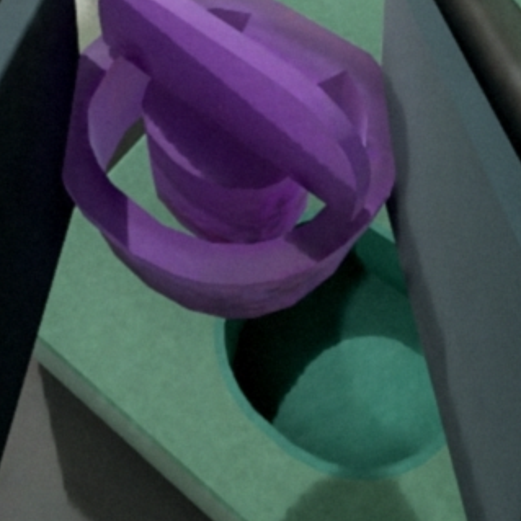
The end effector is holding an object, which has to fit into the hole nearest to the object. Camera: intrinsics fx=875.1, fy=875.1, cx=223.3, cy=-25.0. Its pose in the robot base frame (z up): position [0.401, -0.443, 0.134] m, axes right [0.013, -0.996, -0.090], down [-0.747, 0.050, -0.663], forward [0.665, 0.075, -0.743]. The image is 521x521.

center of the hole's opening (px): (347, 330)
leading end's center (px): (228, 181)
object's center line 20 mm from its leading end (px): (226, 54)
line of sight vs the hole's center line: 20°
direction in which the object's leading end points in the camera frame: [0.01, 0.66, 0.75]
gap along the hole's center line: 35.7 mm
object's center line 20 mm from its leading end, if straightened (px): (206, 54)
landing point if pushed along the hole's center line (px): (253, 321)

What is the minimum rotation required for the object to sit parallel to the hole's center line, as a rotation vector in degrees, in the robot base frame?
[-4, 0, 0]

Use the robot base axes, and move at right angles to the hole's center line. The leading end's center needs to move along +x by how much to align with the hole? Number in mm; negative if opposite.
-1.3

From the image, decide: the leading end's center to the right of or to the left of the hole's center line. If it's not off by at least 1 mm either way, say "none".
left

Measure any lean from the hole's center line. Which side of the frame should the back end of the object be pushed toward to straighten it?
Left

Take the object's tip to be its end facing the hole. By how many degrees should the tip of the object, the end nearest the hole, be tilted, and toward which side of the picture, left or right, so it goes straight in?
4° to the right

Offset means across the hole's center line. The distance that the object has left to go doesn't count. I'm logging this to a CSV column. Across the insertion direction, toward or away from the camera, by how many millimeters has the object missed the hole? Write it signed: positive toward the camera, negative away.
-1.6

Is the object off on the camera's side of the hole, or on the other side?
the other side

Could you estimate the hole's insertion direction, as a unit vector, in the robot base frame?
[0.00, 0.00, -1.00]

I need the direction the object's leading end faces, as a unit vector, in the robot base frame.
[0.00, 0.08, -1.00]
